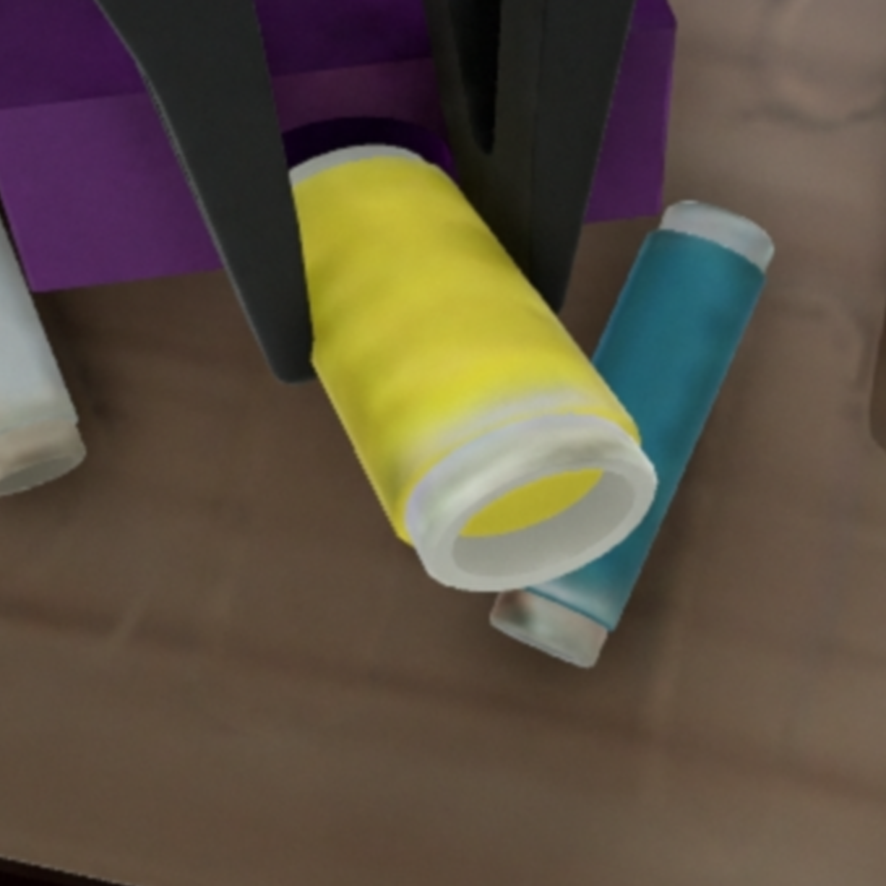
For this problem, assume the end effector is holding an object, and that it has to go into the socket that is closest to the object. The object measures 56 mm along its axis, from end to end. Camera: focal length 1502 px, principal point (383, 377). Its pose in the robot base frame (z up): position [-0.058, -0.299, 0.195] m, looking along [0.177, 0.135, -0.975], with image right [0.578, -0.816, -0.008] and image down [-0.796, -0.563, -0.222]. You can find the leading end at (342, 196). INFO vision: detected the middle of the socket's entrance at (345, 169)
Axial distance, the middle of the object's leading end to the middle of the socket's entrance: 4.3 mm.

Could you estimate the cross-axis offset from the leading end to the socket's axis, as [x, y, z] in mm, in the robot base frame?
[0.5, -0.6, 0.0]

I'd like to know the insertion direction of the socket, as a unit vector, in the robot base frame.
[0.63, 0.59, -0.51]

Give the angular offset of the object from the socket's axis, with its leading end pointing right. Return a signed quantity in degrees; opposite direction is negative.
-12

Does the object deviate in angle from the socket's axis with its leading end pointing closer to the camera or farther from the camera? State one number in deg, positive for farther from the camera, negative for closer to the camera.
12
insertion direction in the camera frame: [-0.11, -0.72, 0.69]
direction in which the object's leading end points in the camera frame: [-0.29, -0.52, 0.80]
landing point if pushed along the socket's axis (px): (338, 170)
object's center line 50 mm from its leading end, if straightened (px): (399, 602)
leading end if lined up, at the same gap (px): (349, 195)
